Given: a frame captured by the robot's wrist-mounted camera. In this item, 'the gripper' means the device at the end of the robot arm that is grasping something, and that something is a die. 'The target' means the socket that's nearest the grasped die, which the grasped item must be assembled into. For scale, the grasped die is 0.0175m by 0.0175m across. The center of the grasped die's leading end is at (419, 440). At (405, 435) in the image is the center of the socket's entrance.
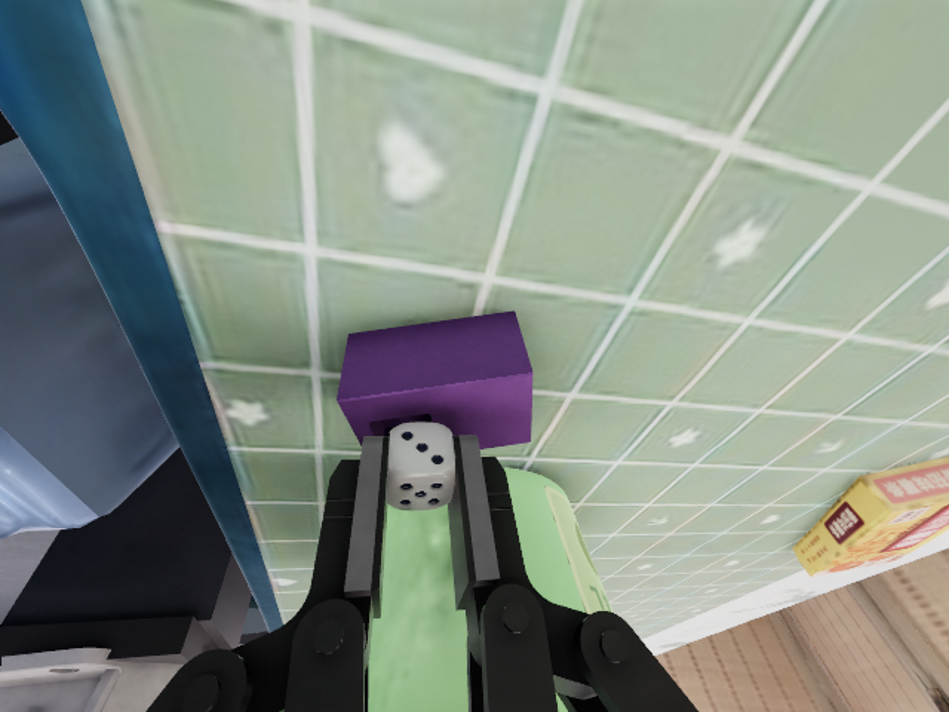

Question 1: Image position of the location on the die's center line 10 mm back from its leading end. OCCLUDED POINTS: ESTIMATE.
(420, 469)

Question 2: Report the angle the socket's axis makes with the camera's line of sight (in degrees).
56°

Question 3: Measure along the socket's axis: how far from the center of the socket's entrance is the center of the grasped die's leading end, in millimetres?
4.8 mm

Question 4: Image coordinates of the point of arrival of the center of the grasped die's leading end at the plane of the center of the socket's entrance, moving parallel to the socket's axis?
(419, 426)

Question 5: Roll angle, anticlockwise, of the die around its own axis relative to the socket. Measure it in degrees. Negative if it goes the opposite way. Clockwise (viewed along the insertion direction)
-14

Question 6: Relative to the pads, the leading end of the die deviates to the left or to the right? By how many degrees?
0°

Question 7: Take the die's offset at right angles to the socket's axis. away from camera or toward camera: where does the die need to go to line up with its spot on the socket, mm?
away from camera, 4.4 mm

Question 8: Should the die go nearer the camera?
No

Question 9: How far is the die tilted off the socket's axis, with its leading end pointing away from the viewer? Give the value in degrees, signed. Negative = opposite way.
4

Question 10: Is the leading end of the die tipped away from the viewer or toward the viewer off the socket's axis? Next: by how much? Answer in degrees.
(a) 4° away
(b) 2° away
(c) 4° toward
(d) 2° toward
a

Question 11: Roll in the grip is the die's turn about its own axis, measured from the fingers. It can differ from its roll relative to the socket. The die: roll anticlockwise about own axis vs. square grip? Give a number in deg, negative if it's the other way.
0

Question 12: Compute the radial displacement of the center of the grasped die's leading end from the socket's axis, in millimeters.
6.0 mm
